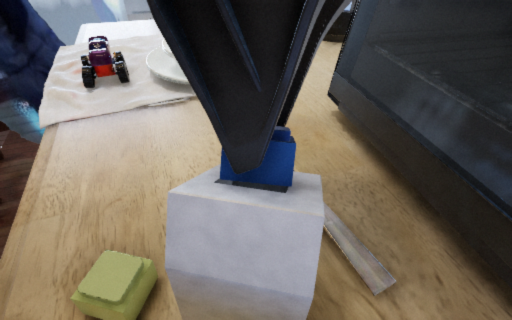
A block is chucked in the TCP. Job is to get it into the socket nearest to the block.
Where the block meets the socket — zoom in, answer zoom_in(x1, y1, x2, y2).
zoom_in(180, 110, 340, 270)
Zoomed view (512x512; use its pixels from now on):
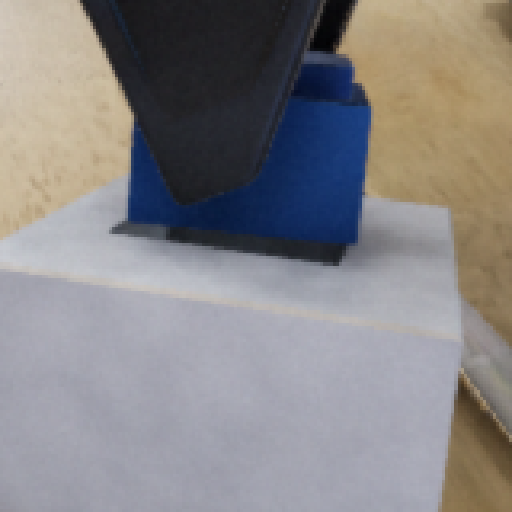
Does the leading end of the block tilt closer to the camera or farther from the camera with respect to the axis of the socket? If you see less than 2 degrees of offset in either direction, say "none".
none
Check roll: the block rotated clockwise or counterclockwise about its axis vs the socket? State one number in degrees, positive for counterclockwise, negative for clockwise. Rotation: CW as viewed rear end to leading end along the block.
7
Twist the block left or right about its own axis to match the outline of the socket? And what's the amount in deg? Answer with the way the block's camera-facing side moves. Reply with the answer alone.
7 degrees left
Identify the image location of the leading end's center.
(249, 208)
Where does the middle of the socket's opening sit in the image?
(244, 222)
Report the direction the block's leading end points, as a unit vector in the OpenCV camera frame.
[-0.08, 0.98, 0.18]
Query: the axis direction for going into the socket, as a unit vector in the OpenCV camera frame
[-0.09, 0.98, 0.18]
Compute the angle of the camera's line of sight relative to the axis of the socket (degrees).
76
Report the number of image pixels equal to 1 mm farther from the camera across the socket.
1.6
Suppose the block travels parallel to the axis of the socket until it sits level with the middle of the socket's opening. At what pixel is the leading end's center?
(247, 222)
